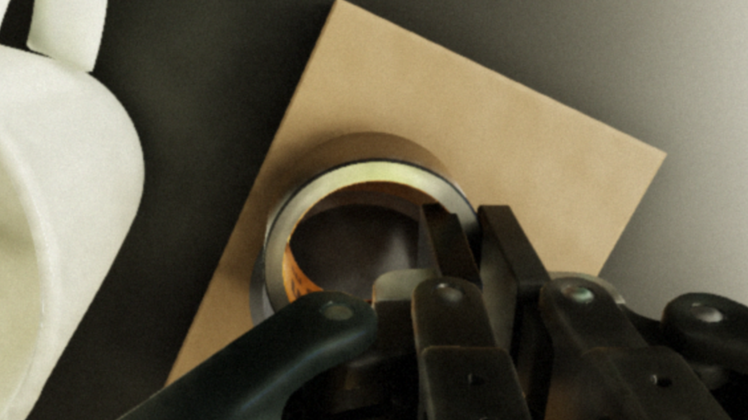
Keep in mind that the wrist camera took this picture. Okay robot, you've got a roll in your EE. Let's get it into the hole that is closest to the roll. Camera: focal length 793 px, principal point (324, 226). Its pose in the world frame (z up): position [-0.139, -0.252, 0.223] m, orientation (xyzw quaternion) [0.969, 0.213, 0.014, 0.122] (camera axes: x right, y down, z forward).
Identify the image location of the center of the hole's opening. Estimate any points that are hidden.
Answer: (360, 299)
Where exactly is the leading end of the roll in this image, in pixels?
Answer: (366, 227)
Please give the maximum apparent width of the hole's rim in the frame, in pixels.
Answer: 195 px
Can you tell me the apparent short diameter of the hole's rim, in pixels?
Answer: 183 px
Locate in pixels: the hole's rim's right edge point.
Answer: (458, 292)
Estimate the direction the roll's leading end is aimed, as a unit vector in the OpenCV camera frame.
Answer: [0.00, -0.33, 0.94]
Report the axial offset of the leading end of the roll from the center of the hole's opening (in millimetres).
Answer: 4.8 mm
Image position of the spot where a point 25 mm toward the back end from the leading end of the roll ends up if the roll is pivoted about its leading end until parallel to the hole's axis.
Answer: (369, 256)
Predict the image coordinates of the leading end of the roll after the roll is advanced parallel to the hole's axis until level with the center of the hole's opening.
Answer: (365, 222)
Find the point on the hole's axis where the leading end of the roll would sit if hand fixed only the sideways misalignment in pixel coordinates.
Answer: (360, 305)
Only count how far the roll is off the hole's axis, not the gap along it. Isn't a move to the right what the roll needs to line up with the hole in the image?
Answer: No
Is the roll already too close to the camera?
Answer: Yes
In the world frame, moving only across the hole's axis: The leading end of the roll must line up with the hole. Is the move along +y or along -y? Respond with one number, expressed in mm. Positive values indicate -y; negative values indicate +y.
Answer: 18.5
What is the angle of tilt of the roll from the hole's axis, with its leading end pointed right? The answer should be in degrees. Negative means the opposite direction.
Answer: -1
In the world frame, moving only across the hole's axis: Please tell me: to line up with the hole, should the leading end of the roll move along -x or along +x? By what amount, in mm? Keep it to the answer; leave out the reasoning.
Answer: +x, 7.2 mm
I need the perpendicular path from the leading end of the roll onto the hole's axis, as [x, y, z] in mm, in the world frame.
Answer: [7.2, -18.5, 0.0]
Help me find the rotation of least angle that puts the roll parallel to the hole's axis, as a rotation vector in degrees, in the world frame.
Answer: [-4, -4, 0]
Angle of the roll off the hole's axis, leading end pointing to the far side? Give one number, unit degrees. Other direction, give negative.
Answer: -5
